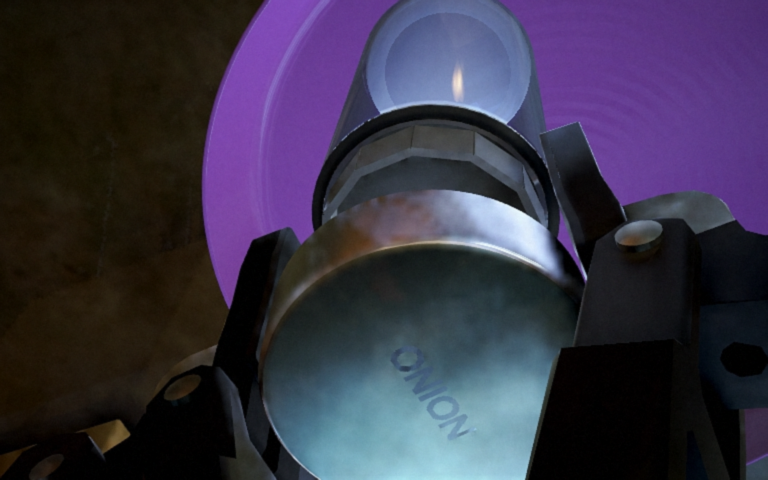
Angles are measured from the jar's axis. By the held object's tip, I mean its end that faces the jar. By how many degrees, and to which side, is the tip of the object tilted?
4° to the left
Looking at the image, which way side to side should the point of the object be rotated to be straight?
Right
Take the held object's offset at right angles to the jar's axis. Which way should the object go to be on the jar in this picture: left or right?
left
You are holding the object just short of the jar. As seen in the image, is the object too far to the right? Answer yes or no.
Yes
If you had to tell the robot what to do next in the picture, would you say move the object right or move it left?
I'd say move it left.
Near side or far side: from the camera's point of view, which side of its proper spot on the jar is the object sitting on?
Near side
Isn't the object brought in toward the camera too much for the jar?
Yes
